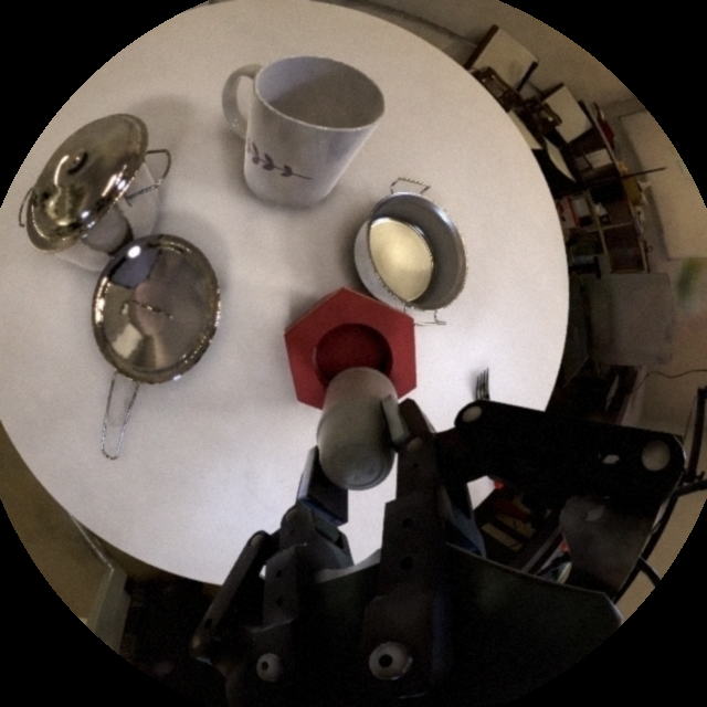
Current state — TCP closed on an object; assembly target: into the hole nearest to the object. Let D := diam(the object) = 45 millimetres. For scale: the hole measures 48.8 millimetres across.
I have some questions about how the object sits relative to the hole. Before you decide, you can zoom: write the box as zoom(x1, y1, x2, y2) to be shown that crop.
zoom(190, 280, 500, 590)
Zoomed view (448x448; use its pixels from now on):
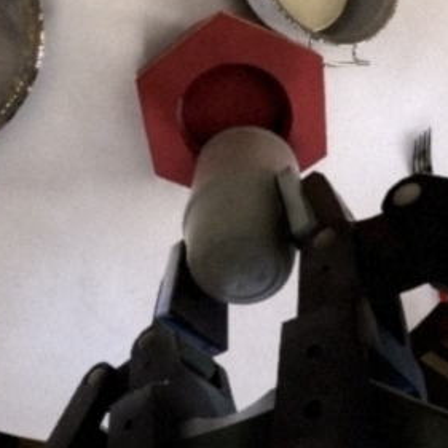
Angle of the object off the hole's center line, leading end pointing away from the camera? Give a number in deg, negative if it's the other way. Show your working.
If it were straight, the object would be seen about 29° from end-on
It's seen about 20° from end-on
Its tail end leans 29 - 20 = 9° closer to the camera, so its leading end points farther from the camera
=> 9
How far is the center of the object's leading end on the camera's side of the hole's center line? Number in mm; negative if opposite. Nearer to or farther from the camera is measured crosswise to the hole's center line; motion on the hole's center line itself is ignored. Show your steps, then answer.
Leading end at [246, 176], hole at [235, 120]
Gap along the axis ≈ 5.5 mm
Pushed straight in, it lands at [246, 170]
Its miss has a component of 50.8 px farther from the camera
Scale that way ≈ 2.11 px/mm
Offset = 50.8 / 2.11 = 24.1 mm
=> -24.1
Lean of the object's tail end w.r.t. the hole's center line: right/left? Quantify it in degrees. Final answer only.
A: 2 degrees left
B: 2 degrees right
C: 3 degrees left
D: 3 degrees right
C
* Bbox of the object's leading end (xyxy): [194, 125, 298, 222]
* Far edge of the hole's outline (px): [239, 171]
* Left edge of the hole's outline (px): [177, 125]
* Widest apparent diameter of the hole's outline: 115 px
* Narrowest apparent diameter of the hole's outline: 108 px
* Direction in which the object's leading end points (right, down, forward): [0.05, -0.16, 0.99]
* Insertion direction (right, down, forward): [-0.02, -0.32, 0.95]
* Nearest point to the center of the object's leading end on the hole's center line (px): [235, 124]
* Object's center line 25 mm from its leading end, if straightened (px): [250, 208]
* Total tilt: 10 degrees
